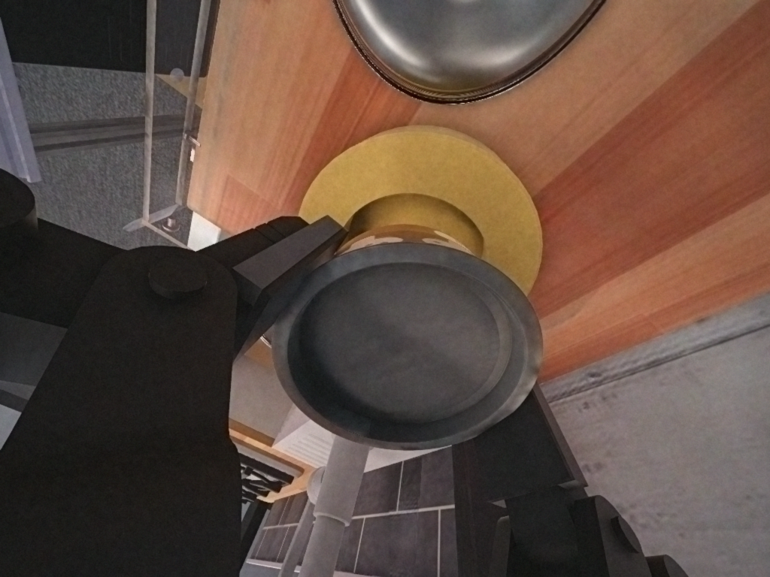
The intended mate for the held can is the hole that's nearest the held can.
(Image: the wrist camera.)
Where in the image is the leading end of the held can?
[401, 308]

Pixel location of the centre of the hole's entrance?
[408, 270]

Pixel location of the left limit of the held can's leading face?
[317, 295]

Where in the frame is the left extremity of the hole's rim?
[336, 255]

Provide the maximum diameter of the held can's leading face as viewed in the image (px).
171 px

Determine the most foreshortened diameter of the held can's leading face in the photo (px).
147 px

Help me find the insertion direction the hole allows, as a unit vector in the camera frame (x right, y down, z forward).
[0.19, -0.59, 0.78]

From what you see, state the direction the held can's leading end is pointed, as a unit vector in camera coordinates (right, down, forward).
[0.05, -0.45, 0.89]

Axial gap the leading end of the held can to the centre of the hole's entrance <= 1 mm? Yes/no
no

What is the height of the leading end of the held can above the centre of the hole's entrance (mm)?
25 mm

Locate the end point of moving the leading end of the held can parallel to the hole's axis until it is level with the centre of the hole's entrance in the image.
[409, 272]

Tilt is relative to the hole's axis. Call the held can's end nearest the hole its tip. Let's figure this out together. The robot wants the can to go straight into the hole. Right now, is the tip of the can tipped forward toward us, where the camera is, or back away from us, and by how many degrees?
Back away from us, 11 degrees.

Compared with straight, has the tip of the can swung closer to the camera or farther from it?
farther

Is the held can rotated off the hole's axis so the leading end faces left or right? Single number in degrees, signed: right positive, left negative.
-7

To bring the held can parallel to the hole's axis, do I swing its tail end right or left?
left

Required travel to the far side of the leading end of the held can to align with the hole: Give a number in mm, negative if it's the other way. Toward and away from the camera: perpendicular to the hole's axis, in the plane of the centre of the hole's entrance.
-1

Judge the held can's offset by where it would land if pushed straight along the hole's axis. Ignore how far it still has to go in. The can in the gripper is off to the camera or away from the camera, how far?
Away from the camera, 1 mm.
